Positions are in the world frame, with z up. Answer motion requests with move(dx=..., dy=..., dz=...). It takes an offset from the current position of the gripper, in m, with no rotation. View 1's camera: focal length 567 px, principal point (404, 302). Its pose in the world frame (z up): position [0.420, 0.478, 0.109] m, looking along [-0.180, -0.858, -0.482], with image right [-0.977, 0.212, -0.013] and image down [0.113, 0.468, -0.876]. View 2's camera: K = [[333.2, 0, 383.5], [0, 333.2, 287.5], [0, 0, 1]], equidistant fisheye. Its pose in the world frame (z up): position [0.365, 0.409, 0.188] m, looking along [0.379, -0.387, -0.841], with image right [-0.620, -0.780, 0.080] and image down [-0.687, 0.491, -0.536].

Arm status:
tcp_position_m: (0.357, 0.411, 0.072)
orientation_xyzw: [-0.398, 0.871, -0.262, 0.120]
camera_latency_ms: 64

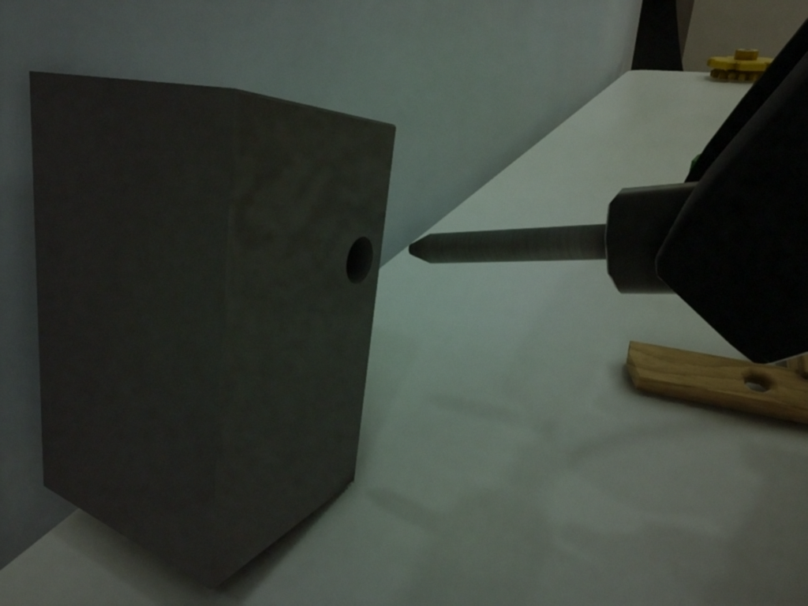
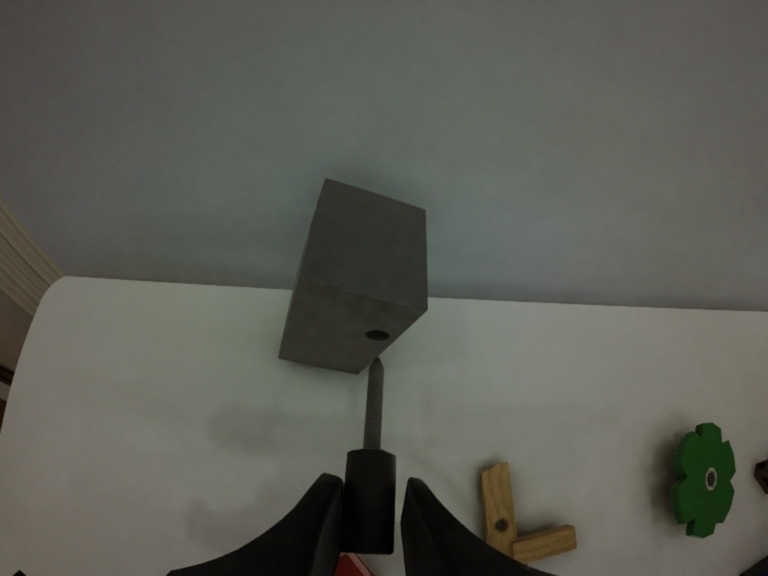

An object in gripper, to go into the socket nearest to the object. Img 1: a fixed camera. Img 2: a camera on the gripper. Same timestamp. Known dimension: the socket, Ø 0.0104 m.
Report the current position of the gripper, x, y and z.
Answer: (0.357, 0.411, 0.072)
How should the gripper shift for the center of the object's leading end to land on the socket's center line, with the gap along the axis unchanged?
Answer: move(dx=0.000, dy=0.000, dz=-0.005)
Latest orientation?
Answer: [-0.398, 0.871, -0.262, 0.120]
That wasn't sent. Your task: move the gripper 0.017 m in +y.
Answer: move(dx=0.000, dy=0.017, dz=0.000)
